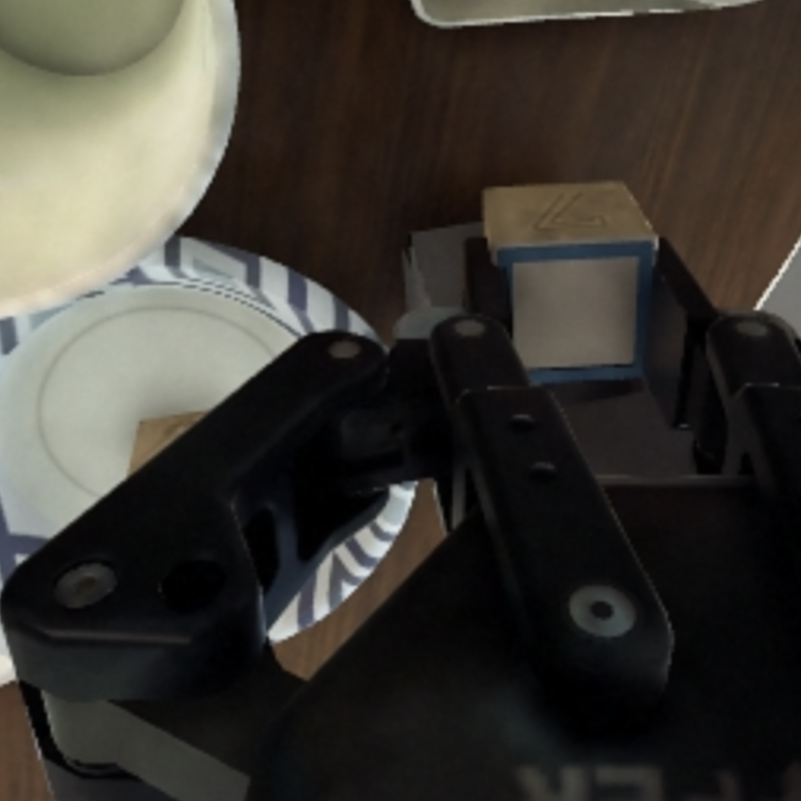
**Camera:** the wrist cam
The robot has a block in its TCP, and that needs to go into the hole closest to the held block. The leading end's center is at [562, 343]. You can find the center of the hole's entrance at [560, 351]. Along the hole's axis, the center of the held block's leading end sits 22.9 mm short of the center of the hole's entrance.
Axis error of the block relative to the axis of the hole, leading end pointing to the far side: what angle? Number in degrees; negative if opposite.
-16
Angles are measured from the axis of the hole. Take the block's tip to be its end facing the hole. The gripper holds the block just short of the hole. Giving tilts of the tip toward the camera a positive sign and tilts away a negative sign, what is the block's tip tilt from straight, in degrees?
+16°
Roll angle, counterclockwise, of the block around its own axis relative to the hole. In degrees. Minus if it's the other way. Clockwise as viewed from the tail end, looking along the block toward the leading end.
-9
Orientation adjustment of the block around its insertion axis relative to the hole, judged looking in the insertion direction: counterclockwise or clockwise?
counterclockwise
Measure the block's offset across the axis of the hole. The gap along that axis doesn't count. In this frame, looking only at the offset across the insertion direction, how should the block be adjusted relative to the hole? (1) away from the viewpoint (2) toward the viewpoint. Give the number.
1
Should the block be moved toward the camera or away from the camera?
away from the camera
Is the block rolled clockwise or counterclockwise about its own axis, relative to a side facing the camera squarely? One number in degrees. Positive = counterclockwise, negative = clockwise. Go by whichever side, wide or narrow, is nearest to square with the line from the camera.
+10
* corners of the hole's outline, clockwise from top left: [478, 317], [601, 294], [650, 390], [512, 417]
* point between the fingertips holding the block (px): [561, 275]
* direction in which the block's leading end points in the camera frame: [0.04, 0.92, 0.40]
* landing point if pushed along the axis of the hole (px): [558, 413]
